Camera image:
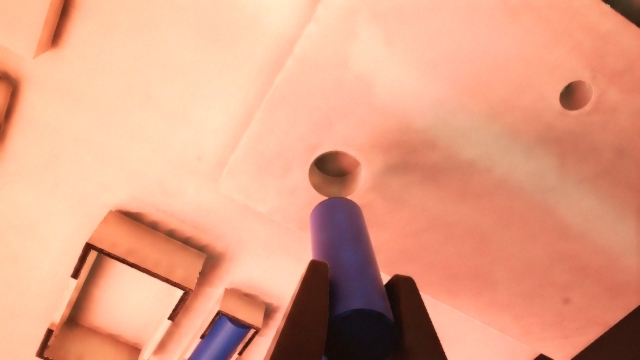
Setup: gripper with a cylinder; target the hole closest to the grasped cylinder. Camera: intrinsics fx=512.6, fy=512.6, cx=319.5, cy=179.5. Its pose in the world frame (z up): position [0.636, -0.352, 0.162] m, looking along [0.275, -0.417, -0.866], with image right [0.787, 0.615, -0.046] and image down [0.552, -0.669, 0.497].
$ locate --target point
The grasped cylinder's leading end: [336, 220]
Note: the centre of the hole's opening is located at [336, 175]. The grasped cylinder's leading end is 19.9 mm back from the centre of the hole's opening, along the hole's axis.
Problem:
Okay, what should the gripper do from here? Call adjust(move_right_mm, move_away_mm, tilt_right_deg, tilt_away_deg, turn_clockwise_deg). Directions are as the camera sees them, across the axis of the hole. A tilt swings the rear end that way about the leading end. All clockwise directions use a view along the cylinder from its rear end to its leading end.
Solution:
adjust(-0.6, -3.6, -6, 5, 0)
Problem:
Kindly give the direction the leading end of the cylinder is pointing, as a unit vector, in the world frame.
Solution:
[-0.03, -0.14, -0.99]
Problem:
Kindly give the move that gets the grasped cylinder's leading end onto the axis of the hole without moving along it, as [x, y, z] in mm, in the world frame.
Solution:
[-2.7, 2.5, 0.0]
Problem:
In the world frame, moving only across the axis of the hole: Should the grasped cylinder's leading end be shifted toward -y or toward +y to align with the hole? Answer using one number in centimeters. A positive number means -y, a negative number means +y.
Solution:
-0.25
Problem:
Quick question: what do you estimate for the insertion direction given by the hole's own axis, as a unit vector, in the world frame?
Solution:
[0.00, 0.00, -1.00]
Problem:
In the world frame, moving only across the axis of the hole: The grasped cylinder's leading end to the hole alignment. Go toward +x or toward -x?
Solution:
-x
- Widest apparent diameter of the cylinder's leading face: 55 px
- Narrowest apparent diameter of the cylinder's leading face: 48 px
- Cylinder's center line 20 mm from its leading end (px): [343, 259]
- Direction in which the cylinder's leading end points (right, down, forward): [-0.06, -0.42, 0.91]
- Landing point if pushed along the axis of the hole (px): [337, 185]
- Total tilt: 8°
